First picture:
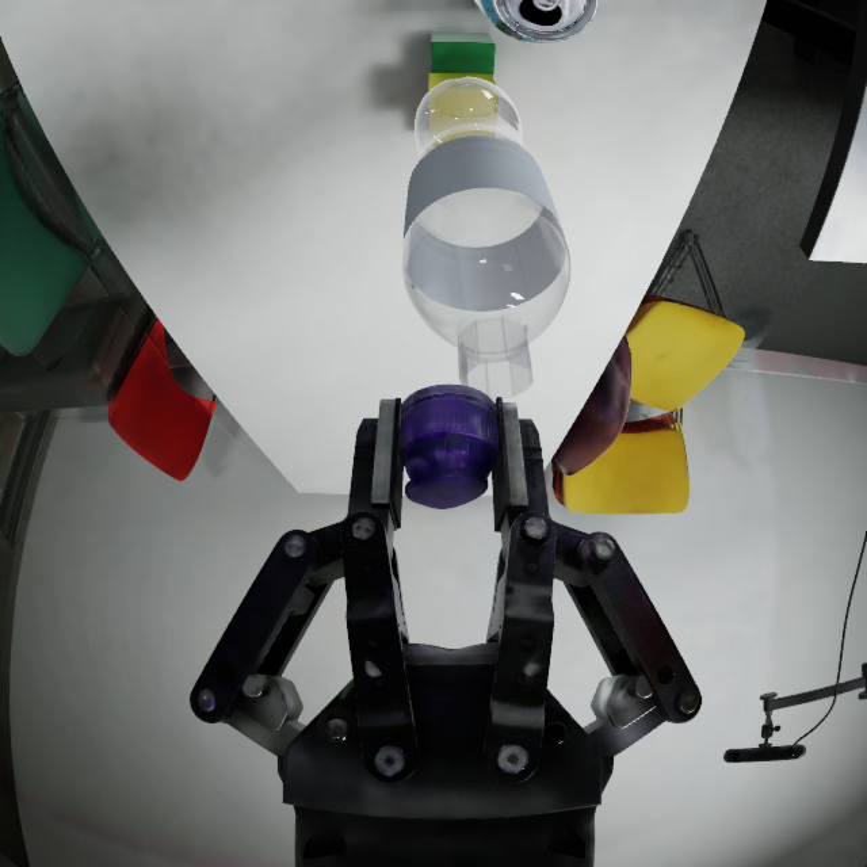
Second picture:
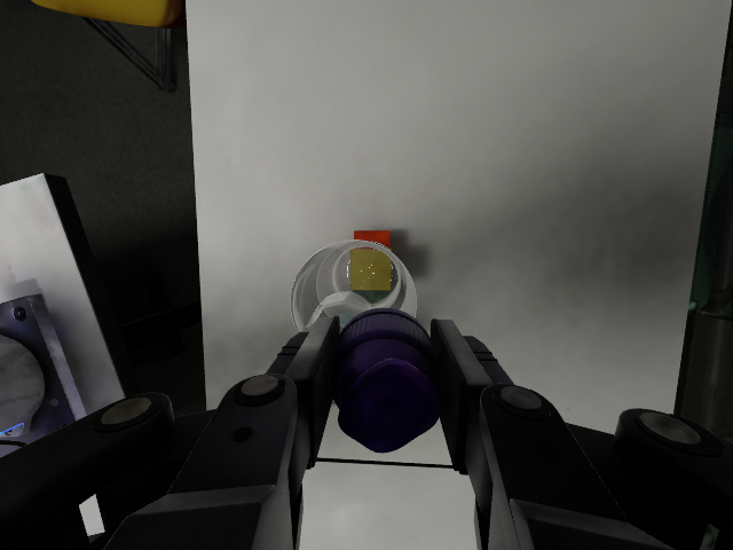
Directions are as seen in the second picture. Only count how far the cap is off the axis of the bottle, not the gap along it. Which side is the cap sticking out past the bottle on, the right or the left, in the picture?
right

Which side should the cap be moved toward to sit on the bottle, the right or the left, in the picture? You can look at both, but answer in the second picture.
left

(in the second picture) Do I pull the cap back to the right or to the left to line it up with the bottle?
left

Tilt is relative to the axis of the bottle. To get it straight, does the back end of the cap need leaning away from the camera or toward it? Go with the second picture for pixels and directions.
Toward the camera

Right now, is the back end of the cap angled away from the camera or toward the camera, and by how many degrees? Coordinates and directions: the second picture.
Away from the camera, 5.6 degrees

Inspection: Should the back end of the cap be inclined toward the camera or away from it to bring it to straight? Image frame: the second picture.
The back end should be inclined 5.6° toward the camera.

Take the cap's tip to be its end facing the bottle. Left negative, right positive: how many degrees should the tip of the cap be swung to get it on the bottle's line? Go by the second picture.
1.6°
